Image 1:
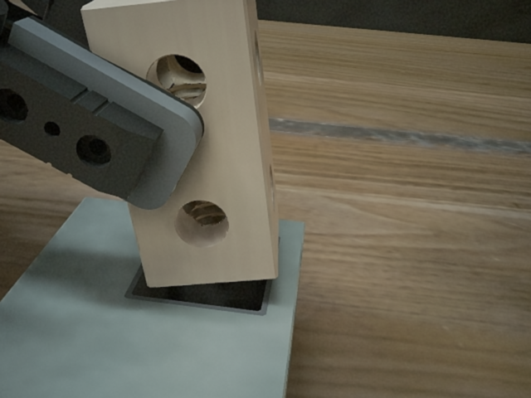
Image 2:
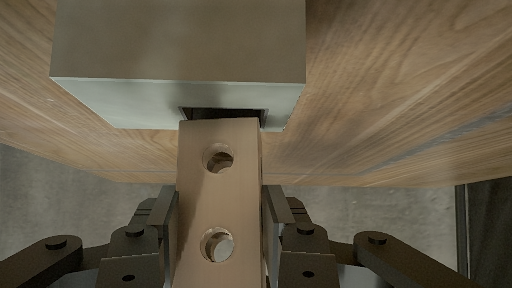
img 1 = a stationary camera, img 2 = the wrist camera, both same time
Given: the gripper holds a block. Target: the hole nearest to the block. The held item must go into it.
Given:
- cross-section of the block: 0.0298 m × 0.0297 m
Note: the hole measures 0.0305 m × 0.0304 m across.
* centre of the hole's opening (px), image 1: [208, 264]
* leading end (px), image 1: [218, 249]
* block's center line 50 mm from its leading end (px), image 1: [184, 45]
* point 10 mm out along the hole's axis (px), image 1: [209, 231]
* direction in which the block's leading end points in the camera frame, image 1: [0.10, 0.89, 0.45]
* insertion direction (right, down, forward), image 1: [-0.06, 0.86, 0.50]
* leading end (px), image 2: [223, 132]
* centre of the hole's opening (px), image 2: [224, 118]
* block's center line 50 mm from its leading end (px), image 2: [222, 261]
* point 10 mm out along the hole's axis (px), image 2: [224, 143]
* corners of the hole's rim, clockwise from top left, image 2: [181, 107], [265, 109], [261, 127], [190, 126]
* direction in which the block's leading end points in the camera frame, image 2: [-0.02, -0.94, 0.35]
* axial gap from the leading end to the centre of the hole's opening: 5.3 mm
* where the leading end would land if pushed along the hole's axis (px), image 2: [223, 120]
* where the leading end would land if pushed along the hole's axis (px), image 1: [218, 266]

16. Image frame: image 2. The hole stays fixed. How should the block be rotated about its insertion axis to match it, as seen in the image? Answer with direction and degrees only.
clockwise 6 degrees

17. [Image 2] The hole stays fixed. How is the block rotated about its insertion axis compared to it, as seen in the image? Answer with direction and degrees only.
counterclockwise 6 degrees

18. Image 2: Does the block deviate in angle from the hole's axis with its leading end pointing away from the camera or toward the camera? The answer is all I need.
away

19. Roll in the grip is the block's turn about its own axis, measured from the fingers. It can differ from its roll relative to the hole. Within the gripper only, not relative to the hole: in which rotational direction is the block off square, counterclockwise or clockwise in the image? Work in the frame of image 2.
Counterclockwise

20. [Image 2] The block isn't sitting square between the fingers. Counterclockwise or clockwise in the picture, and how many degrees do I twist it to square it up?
Clockwise, 8°

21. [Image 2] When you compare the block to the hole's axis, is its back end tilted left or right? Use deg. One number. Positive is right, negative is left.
+1

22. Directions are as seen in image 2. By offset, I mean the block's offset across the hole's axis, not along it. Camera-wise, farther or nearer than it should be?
Farther

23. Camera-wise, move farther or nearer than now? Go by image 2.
Nearer

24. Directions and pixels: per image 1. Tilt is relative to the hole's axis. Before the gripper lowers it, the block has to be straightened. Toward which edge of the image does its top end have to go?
Right

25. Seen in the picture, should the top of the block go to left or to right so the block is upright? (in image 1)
right
